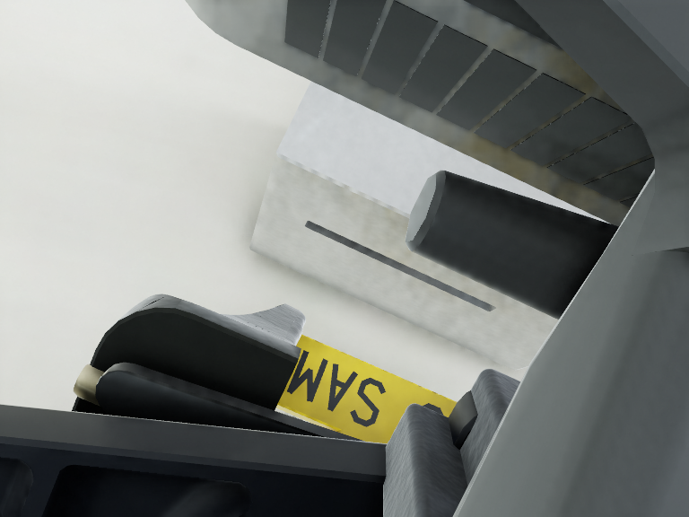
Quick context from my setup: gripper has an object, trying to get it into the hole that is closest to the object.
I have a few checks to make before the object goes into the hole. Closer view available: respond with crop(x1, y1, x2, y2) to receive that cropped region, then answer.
crop(200, 107, 610, 517)
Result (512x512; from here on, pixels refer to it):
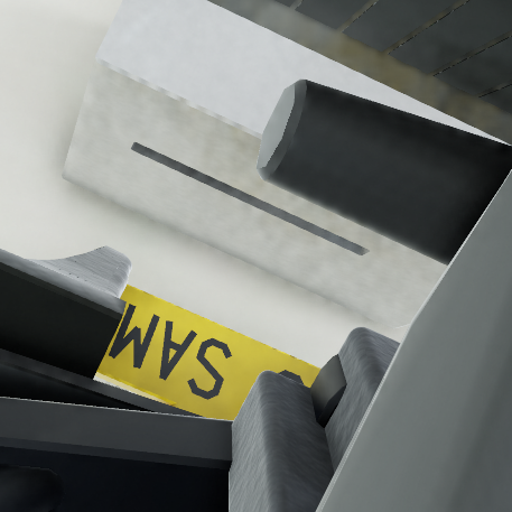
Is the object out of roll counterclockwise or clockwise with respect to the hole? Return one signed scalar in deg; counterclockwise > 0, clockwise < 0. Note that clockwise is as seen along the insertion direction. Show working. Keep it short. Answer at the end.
Across its leading end, its midline runs from [118, 283] to [359, 388]
Matched to the hole, that would run from [118, 282] to [358, 388]
So it's rolled about 1° counterclockwise
Final answer: 1
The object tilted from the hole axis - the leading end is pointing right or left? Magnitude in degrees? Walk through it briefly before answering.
Leading end at [239, 336]
10 mm back along its center line: [222, 386]
If it were straight, that would be at [220, 386]
The difference has a component of 1.6 px right
At about 5.56 px/mm, that's 1.6 / 5.56 = 0.3 mm
Its back end leans asin(0.3 / 10) = 2° that way, so its leading end points left
Final answer: 2° left
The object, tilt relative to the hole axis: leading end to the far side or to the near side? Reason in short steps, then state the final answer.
If it were straight, the object would be seen about 78° from end-on
It's seen about 71° from end-on
Its back end leans 78 - 71 = 7° to the near side, so its leading end points to the far side
Final answer: Far side
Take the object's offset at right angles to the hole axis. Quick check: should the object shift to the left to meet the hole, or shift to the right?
It should shift to the left.
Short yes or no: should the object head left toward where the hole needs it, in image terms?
Yes
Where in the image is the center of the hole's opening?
[250, 200]
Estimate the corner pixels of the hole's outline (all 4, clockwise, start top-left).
[134, 141], [371, 250], [361, 255], [130, 149]
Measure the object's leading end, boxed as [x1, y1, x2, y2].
[116, 280, 363, 390]
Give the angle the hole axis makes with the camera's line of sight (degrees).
70
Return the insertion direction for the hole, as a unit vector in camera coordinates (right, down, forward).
[0.37, -0.87, 0.33]
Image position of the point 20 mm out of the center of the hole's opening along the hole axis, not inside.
[213, 292]
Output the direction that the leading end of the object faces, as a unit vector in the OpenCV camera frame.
[0.34, -0.83, 0.44]
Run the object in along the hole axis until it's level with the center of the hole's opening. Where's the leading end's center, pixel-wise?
[286, 212]
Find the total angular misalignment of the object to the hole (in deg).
7
